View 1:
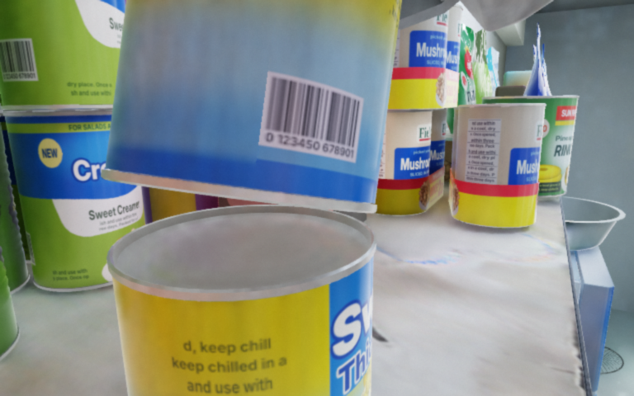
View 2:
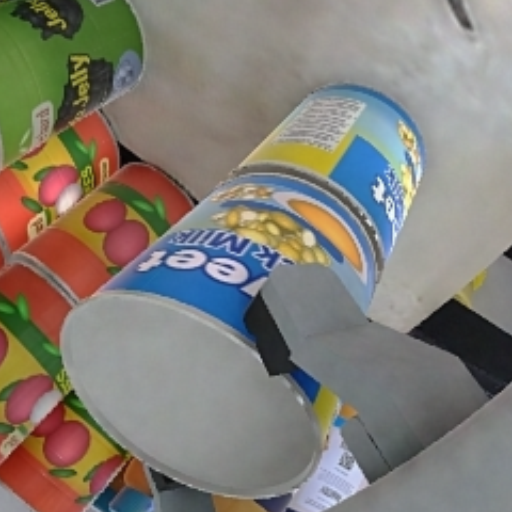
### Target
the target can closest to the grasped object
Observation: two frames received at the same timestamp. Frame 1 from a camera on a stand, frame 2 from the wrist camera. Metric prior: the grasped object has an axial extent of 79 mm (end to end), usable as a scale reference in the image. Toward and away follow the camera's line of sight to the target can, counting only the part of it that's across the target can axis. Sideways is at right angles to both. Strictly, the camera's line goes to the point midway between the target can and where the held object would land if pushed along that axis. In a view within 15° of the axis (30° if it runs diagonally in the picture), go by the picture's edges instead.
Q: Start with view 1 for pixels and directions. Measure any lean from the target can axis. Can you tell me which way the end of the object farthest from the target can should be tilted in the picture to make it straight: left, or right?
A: Left
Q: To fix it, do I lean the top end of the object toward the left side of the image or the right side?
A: Left side
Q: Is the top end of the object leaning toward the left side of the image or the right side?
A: Right side
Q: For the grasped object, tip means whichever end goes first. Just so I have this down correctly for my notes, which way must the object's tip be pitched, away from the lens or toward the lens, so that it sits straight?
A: Away
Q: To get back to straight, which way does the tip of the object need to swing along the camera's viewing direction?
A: Away from the camera
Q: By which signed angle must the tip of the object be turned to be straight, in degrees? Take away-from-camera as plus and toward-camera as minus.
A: +11°
